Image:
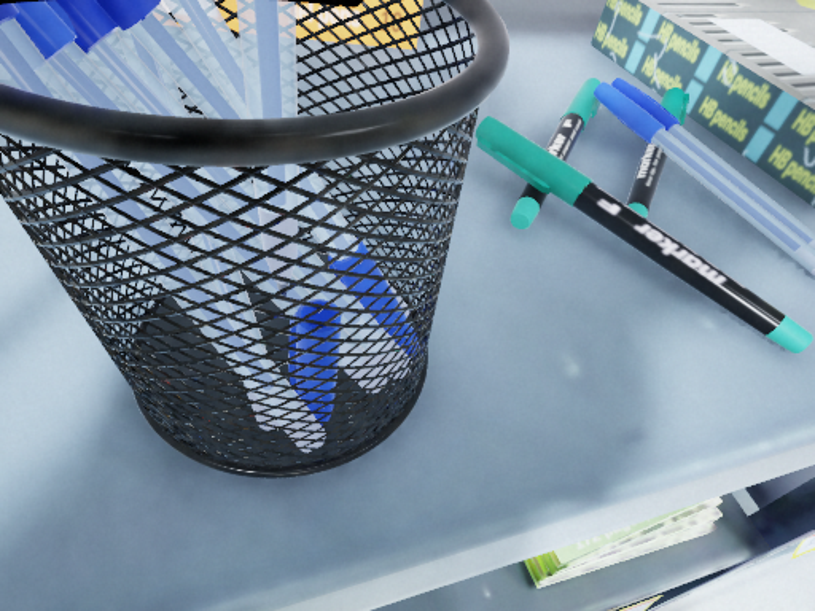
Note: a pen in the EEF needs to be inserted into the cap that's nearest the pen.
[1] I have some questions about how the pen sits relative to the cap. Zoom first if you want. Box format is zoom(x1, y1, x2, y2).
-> zoom(180, 210, 370, 400)
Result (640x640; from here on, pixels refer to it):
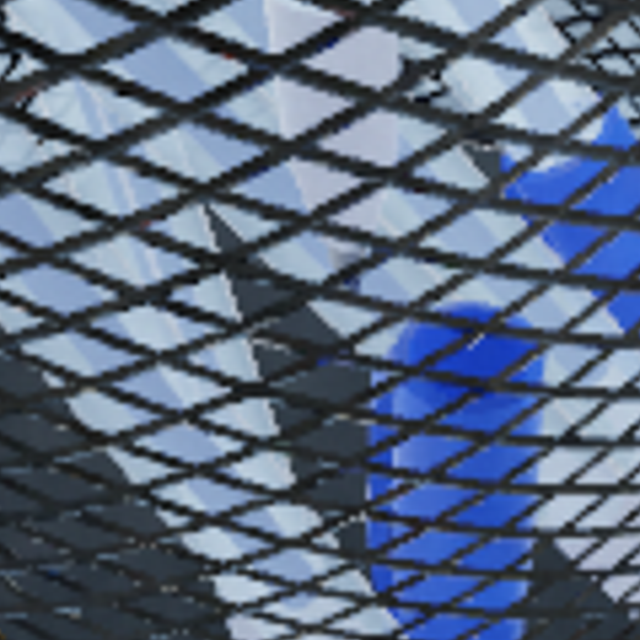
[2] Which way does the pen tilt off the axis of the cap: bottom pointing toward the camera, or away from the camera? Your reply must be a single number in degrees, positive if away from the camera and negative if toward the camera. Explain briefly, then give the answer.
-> If it were straight, the pen would be seen about 43° from end-on
It's seen about 44° from end-on
Its back end leans 44 - 43 = 1° away from the camera, so its bottom points toward the camera
Answer: -1
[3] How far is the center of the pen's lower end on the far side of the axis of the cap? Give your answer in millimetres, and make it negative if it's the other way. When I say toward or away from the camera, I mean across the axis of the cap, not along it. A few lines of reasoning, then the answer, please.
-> Bottom at (350, 301), cap at (470, 353)
Gap along the axis ≈ 1.2 mm
Pushed straight in, it lands at (351, 315)
Its miss has a component of 39.3 px away from the camera
Scale that way ≈ 11.92 px/mm
Offset = 39.3 / 11.92 = 3.3 mm
Answer: +3.3
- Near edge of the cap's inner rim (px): (472, 400)
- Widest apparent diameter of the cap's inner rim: 122 px
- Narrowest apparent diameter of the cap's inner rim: 90 px
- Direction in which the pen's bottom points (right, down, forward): [-0.13, 0.68, 0.72]
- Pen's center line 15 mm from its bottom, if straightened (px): (342, 117)
